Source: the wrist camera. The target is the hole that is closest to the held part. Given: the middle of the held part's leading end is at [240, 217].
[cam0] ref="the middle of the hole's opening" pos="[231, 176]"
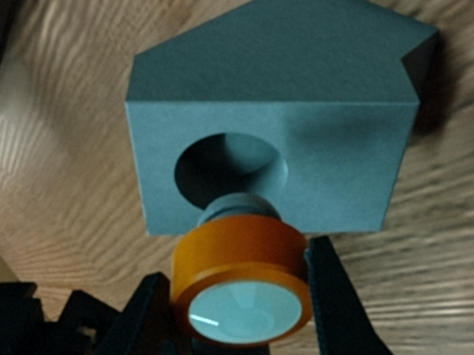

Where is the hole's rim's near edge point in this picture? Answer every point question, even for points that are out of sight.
[229, 132]
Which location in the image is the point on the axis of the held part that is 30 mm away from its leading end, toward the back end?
[246, 323]
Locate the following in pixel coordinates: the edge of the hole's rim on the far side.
[232, 215]
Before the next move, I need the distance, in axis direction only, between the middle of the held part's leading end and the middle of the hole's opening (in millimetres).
26.1 mm
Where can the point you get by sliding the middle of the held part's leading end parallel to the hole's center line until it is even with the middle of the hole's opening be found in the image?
[237, 150]
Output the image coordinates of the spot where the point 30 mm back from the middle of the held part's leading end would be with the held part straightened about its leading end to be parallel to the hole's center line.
[245, 323]
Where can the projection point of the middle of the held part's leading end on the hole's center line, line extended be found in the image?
[233, 244]
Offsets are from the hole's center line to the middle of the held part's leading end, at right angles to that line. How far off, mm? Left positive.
-2.1 mm
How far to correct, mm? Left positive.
2.1 mm
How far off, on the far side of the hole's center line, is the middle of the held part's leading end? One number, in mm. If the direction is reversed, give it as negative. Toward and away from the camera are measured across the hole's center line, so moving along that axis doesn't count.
-10.3
